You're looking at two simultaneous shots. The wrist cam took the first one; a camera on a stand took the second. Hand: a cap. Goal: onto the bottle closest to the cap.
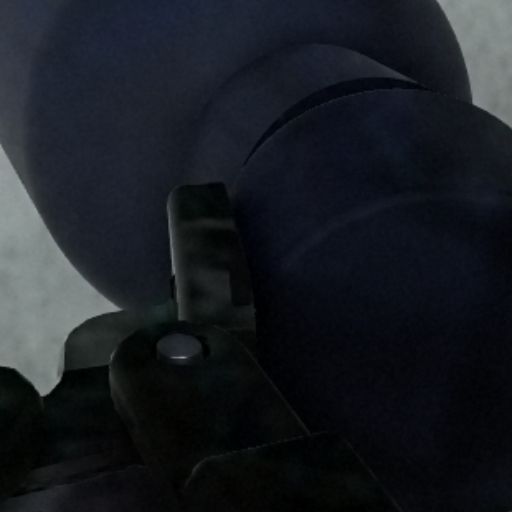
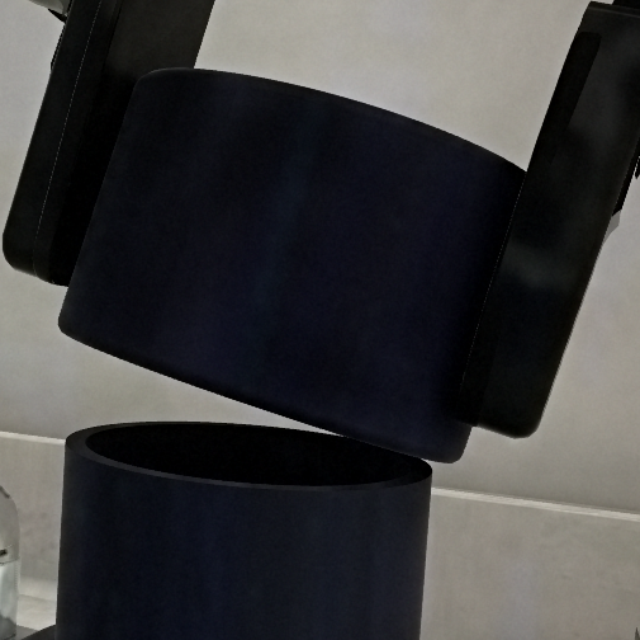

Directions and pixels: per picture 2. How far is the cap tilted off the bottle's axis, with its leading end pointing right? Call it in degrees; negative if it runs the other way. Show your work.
Leading end at x=250, y=395
20 mm back along its center line: x=313, y=208
If it were straight, that would be at x=263, y=198
The difference has a component of 50.8 px right
At about 10.04 px/mm, that's 50.8 / 10.04 = 5.1 mm
Its rear end leans asin(5.1 / 20) = 15° that way, so its leading end points left
=> -15
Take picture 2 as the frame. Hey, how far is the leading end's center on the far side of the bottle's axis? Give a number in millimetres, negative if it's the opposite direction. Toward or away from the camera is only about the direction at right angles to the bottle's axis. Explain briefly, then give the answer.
Picture 2: leading end at x=250, y=395, bottle at x=244, y=451
Picture 1: leading end at x=385, y=243, bottle at x=365, y=216
Let g be the gap along the axis, d the offset away from picture 2's camera, and s the offset to the right in picture 2
s ≈ 0.2 mm
In picture 2 it looks 5.7 mm out along the axis: 0.99 g + 0.17 d = 5.7
In picture 1 it looks 3.9 mm out along the axis: 0.49 g + 0.74 d - 0.45 s = 3.9
Solving: g = 5.5 mm, d = 1.8 mm
=> 1.8
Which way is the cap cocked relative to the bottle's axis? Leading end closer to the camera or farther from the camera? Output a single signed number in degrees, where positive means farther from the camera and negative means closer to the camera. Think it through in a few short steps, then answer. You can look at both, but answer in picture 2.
If it were straight, the cap would be seen about 83° from end-on
It's seen about 88° from end-on
Its rear end leans 88 - 83 = 5° farther from the camera, so its leading end points closer to the camera
=> -5
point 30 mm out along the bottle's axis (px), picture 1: x=478, y=304
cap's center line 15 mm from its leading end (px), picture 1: x=411, y=307
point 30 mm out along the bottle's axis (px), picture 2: x=263, y=152
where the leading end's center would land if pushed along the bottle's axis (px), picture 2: x=247, y=448
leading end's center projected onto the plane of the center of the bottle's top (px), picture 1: x=367, y=229
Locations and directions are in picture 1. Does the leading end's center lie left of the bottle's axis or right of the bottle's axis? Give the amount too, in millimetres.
0.4 mm right
